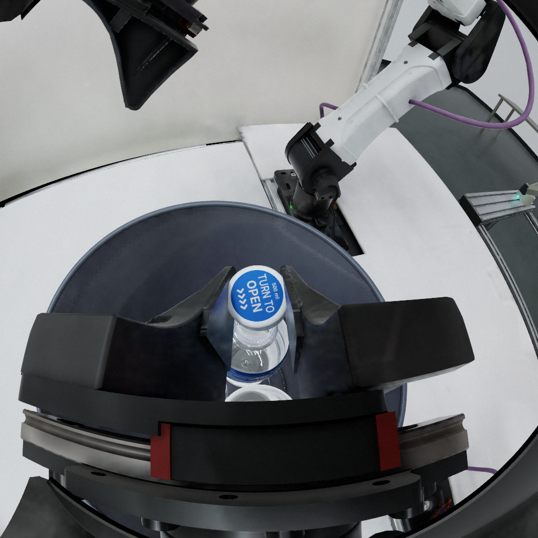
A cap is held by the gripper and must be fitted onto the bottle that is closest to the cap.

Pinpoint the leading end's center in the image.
(259, 301)
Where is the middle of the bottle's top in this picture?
(256, 319)
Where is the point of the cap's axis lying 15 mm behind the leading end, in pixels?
(257, 295)
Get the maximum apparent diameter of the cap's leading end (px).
59 px
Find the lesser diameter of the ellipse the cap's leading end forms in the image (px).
58 px
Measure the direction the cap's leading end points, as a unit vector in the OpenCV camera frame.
[0.03, 0.29, 0.96]
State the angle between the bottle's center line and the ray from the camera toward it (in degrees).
18 degrees
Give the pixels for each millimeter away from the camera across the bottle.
1.6
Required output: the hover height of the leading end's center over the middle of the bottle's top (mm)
24.3 mm
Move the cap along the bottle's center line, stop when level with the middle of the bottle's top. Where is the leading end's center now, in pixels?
(255, 315)
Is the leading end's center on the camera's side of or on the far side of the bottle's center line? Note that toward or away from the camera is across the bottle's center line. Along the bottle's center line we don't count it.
far side
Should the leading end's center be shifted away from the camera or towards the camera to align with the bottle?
towards
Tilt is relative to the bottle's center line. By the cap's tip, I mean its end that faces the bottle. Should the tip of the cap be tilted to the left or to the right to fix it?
The tip should be tilted to the left.
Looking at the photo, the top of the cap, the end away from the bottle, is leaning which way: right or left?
left
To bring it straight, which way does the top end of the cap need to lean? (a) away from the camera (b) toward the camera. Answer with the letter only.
a
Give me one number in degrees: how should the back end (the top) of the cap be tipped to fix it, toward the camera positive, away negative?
-13°
